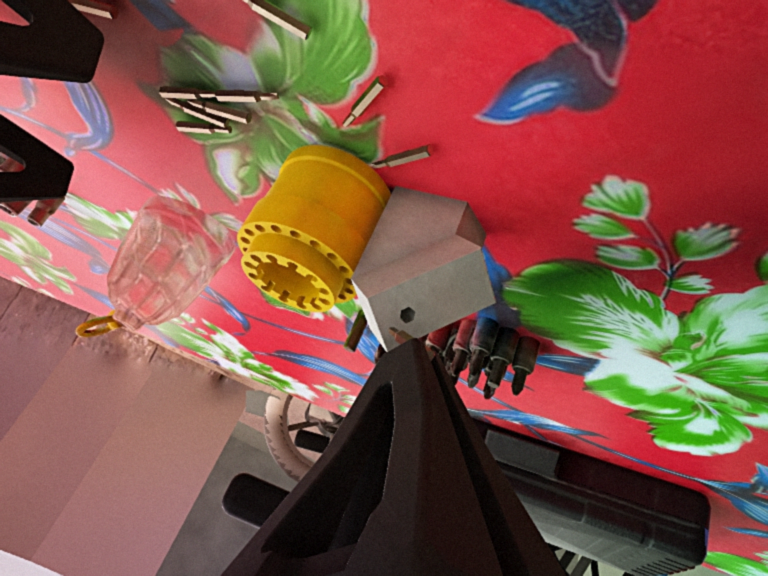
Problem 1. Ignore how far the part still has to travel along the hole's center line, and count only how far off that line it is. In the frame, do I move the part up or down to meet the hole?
up
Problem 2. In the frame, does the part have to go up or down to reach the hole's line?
It has to go up in the frame.
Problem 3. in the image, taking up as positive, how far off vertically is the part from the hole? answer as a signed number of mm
-2 mm
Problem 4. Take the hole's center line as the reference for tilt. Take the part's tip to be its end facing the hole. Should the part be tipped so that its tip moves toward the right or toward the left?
Its tip should move toward the right.
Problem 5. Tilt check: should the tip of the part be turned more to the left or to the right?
right
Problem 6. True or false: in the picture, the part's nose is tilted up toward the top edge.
False
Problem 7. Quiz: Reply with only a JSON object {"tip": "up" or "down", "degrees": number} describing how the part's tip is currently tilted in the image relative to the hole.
{"tip": "down", "degrees": 4}
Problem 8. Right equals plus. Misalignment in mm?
-8 mm
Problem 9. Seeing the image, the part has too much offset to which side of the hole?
The left
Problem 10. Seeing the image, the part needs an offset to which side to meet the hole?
The right
